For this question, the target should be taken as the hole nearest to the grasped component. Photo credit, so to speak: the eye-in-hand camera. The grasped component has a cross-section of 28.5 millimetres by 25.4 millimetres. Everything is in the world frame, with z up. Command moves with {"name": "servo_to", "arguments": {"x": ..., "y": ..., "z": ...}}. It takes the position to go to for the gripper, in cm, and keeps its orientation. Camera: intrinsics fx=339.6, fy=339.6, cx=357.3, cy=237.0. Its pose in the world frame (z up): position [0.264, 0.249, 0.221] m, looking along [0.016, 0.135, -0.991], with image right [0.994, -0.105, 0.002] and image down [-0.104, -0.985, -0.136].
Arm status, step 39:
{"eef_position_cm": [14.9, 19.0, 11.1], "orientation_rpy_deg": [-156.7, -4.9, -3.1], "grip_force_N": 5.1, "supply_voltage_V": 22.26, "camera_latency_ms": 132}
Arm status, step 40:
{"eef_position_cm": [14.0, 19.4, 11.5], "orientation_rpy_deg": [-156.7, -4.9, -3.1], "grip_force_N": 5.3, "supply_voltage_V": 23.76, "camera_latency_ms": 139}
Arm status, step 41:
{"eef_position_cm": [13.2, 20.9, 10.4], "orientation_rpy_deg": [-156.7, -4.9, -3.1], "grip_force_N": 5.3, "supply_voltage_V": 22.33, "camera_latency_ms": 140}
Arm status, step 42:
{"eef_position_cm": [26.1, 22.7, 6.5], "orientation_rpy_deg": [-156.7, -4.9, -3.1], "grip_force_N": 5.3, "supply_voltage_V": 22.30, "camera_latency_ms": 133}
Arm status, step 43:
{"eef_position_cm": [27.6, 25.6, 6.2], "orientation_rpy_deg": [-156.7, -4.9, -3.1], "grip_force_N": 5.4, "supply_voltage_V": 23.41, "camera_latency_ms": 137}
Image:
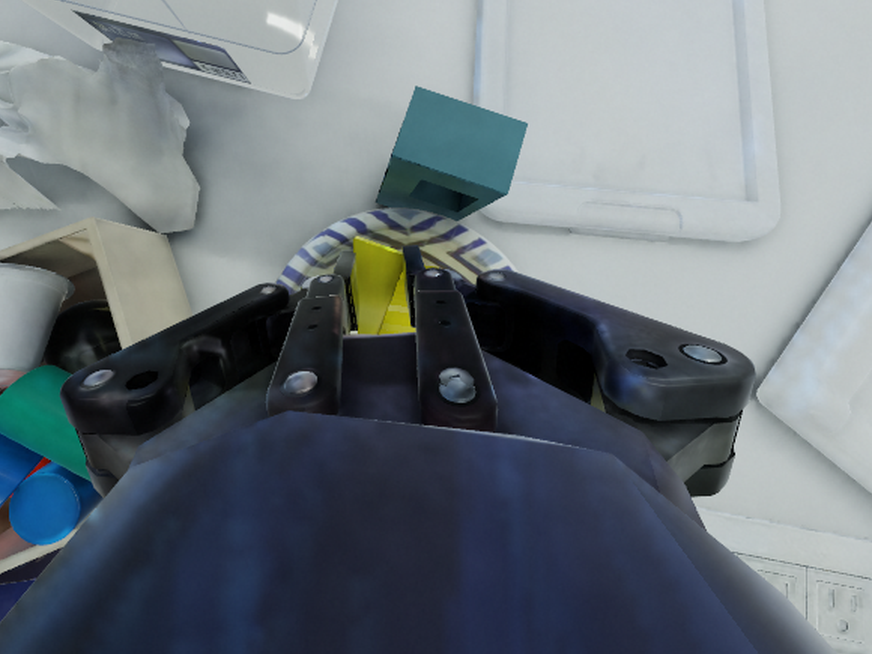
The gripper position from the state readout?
[27.6, 25.6, 6.2]

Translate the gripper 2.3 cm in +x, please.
{"name": "servo_to", "arguments": {"x": 29.9, "y": 25.6, "z": 6.2}}

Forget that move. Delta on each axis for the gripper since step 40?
[13.6, 6.2, -5.3]
